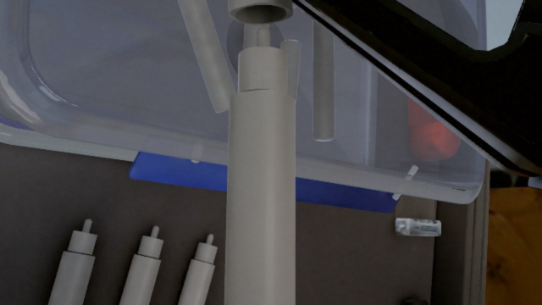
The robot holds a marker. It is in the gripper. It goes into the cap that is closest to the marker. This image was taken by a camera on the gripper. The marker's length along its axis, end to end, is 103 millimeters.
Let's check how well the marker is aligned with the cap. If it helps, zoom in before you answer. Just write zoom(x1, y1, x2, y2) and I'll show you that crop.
zoom(170, 0, 410, 240)
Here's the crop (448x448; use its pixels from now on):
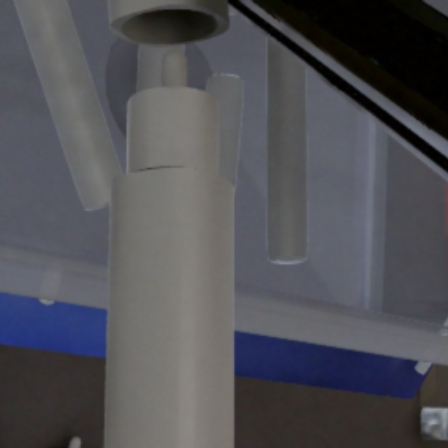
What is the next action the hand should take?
Swing the marker's rear end 4° right and 6° to the far side, pivoting on its leading end. Then push it straight in.
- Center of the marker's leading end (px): x=174, y=51
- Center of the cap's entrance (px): x=169, y=27
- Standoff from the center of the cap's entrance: 2.9 mm
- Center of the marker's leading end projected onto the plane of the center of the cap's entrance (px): x=172, y=26
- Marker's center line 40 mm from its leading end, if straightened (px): x=193, y=405
